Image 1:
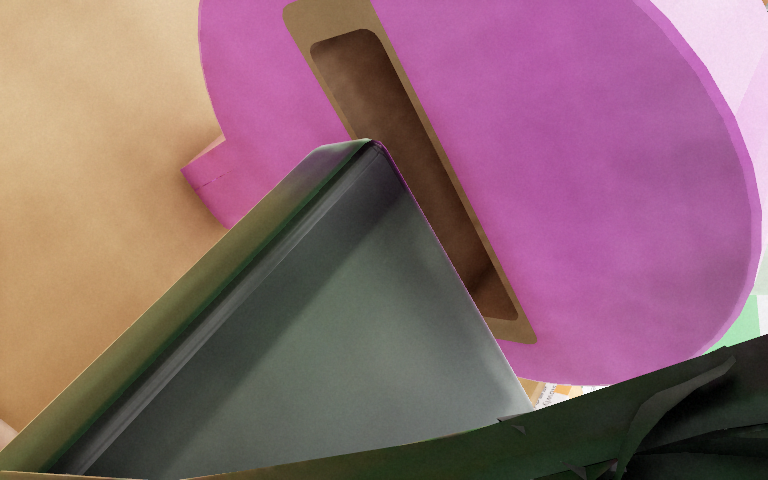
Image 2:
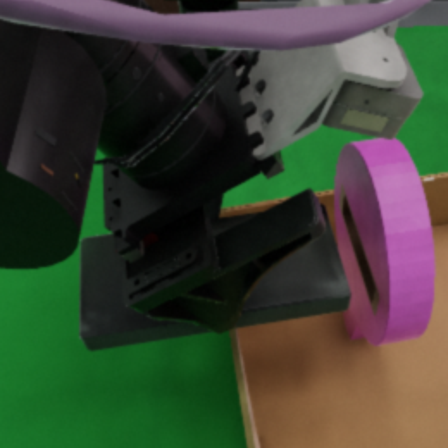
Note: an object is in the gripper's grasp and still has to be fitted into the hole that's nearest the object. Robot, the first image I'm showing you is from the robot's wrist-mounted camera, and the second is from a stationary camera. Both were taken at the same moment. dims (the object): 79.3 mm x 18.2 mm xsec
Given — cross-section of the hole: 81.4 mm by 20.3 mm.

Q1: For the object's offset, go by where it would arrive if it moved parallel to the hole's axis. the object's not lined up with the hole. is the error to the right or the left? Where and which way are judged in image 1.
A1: to the right

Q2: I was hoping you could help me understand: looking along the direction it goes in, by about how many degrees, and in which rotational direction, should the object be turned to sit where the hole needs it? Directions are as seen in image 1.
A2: 2° clockwise

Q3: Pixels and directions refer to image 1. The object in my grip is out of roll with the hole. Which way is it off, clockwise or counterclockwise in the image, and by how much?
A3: Counterclockwise, by 2°.

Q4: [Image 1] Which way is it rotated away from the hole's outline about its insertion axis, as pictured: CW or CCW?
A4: CCW
